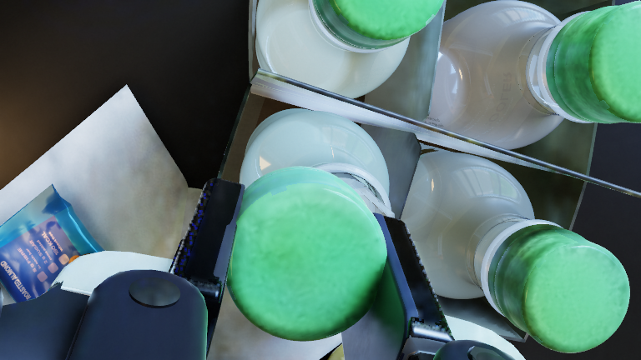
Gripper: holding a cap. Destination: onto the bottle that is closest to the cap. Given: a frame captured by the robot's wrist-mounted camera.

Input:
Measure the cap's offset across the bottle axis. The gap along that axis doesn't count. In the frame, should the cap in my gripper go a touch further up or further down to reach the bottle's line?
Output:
down

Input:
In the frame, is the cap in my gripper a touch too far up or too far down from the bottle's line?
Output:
up

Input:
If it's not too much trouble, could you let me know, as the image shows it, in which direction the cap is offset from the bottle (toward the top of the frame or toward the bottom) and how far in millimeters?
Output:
Toward the top of the frame, 3.3 mm

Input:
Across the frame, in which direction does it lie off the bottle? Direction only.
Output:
left
